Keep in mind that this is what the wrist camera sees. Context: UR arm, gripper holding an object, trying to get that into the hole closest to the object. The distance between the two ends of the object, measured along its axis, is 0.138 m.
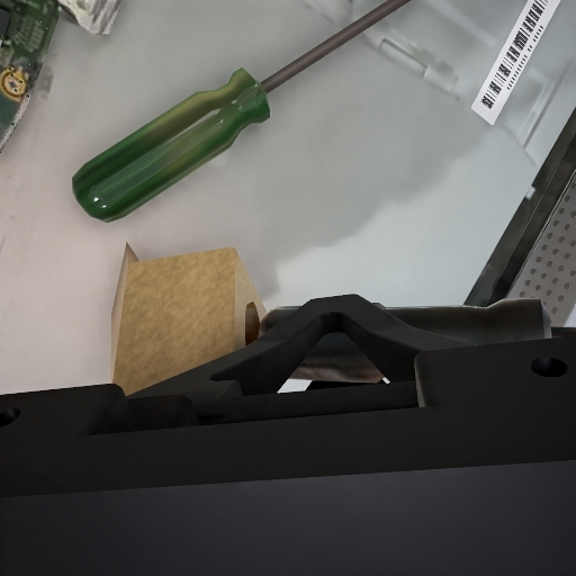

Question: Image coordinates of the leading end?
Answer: (265, 341)

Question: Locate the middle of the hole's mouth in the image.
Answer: (255, 343)

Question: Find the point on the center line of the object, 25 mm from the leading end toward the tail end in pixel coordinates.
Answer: (347, 340)

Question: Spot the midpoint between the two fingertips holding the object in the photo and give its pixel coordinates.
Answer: (340, 335)

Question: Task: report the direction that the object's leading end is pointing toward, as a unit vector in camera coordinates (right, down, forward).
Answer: [-0.94, 0.04, 0.34]

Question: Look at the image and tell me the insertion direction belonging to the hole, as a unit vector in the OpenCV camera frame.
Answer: [-0.98, 0.14, 0.14]

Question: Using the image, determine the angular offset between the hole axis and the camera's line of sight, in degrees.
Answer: 78

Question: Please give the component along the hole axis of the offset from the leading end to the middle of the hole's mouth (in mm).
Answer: 2.3

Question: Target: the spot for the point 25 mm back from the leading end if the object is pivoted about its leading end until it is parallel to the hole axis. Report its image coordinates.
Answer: (349, 330)

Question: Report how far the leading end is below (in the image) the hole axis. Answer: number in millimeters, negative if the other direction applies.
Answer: -0.3

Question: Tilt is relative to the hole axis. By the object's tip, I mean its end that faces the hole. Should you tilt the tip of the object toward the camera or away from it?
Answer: toward

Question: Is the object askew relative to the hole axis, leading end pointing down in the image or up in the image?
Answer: Up

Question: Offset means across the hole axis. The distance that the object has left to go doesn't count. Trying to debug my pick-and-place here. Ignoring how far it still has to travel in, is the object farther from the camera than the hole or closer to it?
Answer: Farther
